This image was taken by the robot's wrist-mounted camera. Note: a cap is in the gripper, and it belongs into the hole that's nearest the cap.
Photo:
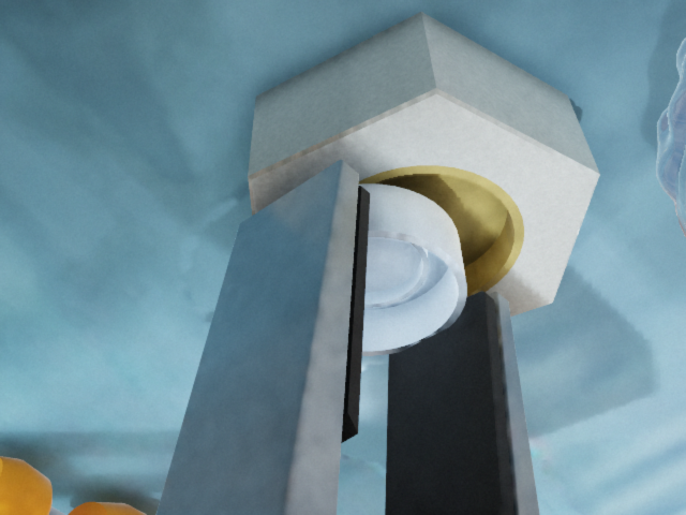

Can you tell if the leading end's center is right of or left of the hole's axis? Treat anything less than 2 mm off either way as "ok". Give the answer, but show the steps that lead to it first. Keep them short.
Leading end at x=367, y=249, hole at x=416, y=247
Gap along the axis ≈ 0.7 mm
Pushed straight in, it lands at x=366, y=246
Its miss has a component of 49.0 px left
Scale that way ≈ 5.34 px/mm
Offset = 49.0 / 5.34 = 9.2 mm
Final answer: left
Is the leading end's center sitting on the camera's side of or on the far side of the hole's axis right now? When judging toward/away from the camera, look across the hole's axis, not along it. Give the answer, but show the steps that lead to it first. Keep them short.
Leading end at x=367, y=249, hole at x=416, y=247
Gap along the axis ≈ 0.7 mm
Pushed straight in, it lands at x=366, y=246
Its miss has a component of 6.0 px towards the camera
Scale that way ≈ 3.65 px/mm
Offset = 6.0 / 3.65 = 1.6 mm
Final answer: camera's side
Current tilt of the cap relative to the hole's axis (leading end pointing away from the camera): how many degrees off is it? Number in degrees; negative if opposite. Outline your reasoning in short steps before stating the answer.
Leading end at x=367, y=249
10 mm back along its center line: x=368, y=290
If it were straight, that would be at x=369, y=290
The difference has a component of 0.2 px towards the camera
At about 3.63 px/mm, that's 0.2 / 3.63 = 0.1 mm
Its back end leans asin(0.1 / 10) = 1° that way, so its leading end points away from the camera
Final answer: 1
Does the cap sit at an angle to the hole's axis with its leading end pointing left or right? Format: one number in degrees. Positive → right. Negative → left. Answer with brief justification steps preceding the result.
Leading end at x=367, y=249
10 mm back along its center line: x=368, y=290
If it were straight, that would be at x=369, y=290
The difference has a component of 1.0 px left
At about 5.64 px/mm, that's 1.0 / 5.64 = 0.2 mm
Its back end leans asin(0.2 / 10) = 1° that way, so its leading end points right
Final answer: 1
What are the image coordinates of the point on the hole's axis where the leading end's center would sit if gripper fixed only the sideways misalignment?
x=416, y=250
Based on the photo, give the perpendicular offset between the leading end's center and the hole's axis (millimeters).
9.3 mm
